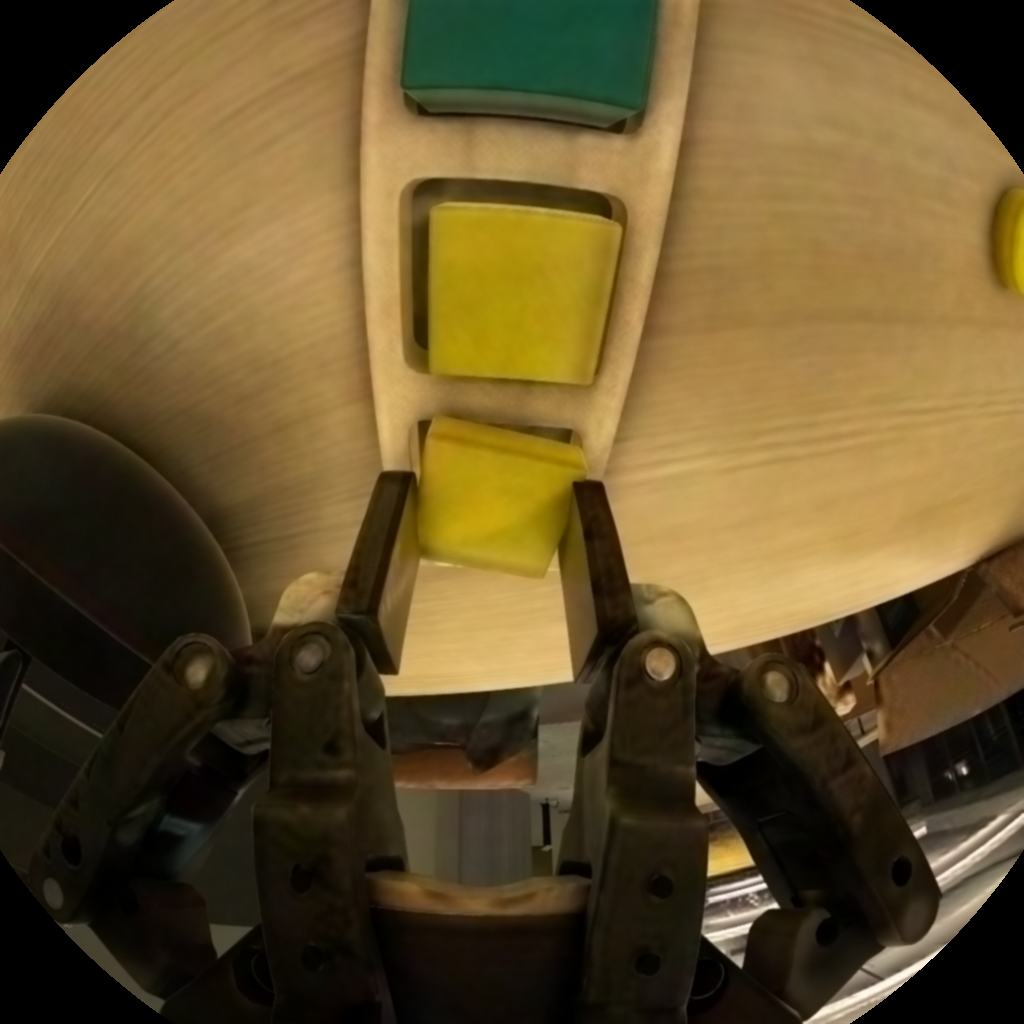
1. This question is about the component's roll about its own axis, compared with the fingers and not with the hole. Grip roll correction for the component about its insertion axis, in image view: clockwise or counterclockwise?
counterclockwise
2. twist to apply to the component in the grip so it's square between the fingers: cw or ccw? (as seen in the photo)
ccw
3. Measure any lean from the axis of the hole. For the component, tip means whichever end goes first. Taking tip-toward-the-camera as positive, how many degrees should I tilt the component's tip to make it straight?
7.4 degrees
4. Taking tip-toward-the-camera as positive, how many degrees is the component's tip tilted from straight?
-7.4 degrees
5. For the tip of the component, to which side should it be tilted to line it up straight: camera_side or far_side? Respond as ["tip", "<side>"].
["tip", "camera_side"]
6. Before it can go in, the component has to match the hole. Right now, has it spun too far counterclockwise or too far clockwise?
clockwise
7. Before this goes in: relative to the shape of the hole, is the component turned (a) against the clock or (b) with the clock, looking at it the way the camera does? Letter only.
b
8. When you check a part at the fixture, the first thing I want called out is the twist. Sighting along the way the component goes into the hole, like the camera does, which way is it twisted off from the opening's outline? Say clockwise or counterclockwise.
clockwise
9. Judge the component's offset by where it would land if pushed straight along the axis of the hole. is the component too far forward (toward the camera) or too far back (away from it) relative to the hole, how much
too far forward, 4.8 mm
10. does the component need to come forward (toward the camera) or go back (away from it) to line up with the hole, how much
back, 4.8 mm
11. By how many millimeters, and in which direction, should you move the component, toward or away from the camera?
4.8 mm away from the camera
